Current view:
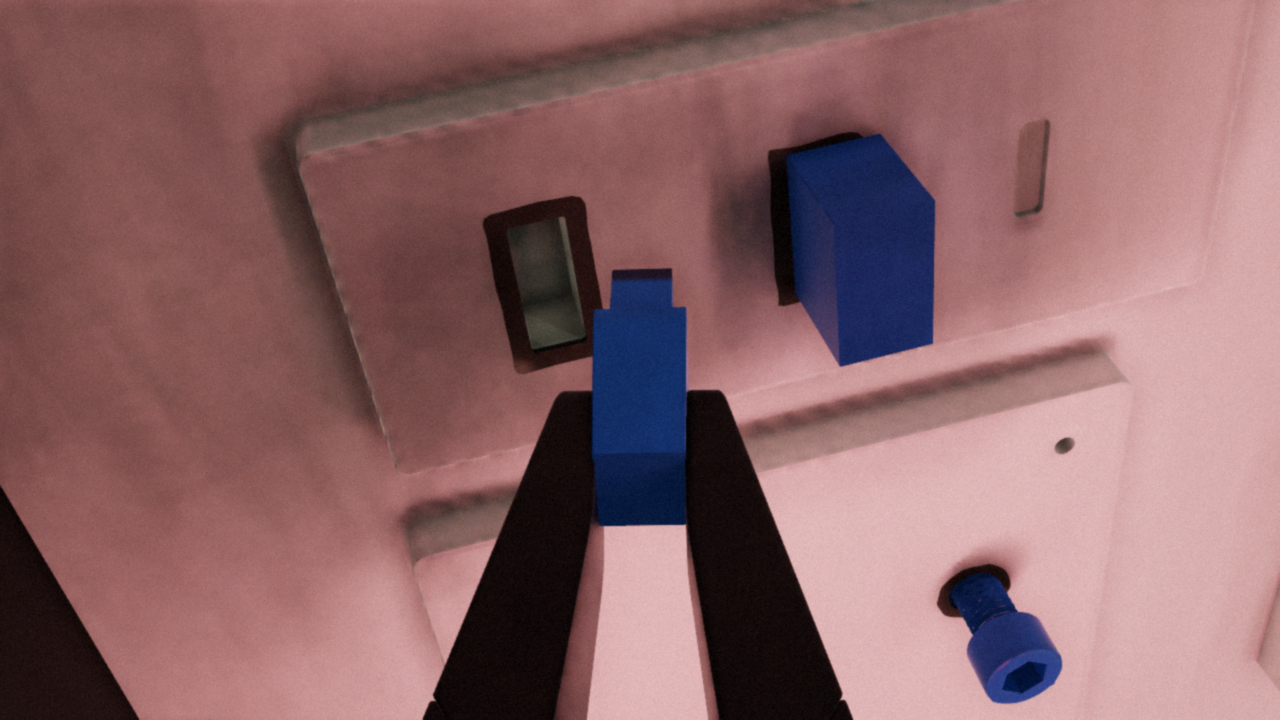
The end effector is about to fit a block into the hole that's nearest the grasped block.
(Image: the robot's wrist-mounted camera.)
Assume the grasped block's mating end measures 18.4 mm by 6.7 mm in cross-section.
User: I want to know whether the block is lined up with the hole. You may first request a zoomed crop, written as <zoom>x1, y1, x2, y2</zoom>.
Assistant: <zoom>460, 20, 920, 480</zoom>
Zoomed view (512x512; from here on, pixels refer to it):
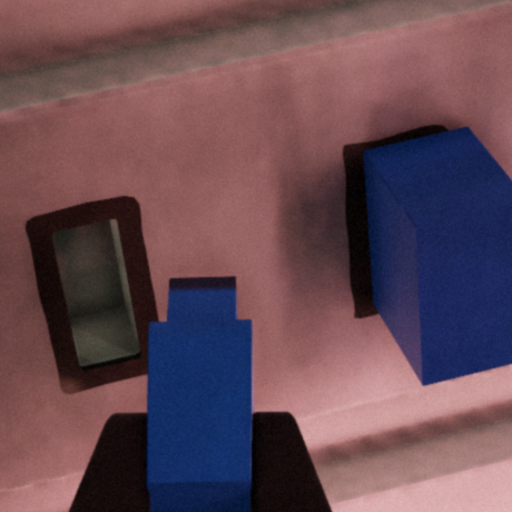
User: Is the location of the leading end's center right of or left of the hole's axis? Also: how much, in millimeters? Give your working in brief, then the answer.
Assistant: Leading end at [206, 352], hole at [98, 297]
Gap along the axis ≈ 16.6 mm
Pushed straight in, it lands at [173, 266]
Its miss has a component of 80.8 px right
Scale that way ≈ 8.96 px/mm
Offset = 80.8 / 8.96 = 9.0 mm
Answer: 9.0 mm right
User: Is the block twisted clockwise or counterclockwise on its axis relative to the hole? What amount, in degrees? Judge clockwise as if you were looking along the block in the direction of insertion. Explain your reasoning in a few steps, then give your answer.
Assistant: Across its leading end, its midline runs from [174, 353] to [239, 351]
Matched to the hole, that would run from [174, 355] to [239, 349]
So it's rolled about 4° clockwise
Answer: 4 degrees clockwise
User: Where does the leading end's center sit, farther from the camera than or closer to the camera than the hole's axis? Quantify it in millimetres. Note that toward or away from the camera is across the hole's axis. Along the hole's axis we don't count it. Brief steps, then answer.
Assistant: Leading end at [206, 352], hole at [98, 297]
Gap along the axis ≈ 16.6 mm
Pushed straight in, it lands at [173, 266]
Its miss has a component of 5.1 px closer to the camera
Scale that way ≈ 7.36 px/mm
Offset = 5.1 / 7.36 = 0.7 mm
Answer: 0.7 mm closer
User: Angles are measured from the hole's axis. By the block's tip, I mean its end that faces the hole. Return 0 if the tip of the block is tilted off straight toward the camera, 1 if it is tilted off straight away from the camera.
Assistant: 1
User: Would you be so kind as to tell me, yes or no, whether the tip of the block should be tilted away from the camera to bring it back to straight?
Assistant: No
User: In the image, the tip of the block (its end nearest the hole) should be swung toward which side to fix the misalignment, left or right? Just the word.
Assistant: left
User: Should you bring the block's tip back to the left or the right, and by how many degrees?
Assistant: The left, 14°
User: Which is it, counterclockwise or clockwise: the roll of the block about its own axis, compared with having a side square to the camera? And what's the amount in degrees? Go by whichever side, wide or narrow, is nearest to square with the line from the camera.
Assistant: 4 degrees counterclockwise
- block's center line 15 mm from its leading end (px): [204, 445]
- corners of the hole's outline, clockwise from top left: [49, 232], [118, 217], [143, 357], [80, 372]
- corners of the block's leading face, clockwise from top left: [169, 278], [236, 276], [241, 421], [179, 423]
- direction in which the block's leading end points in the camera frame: [0.02, -0.60, 0.80]
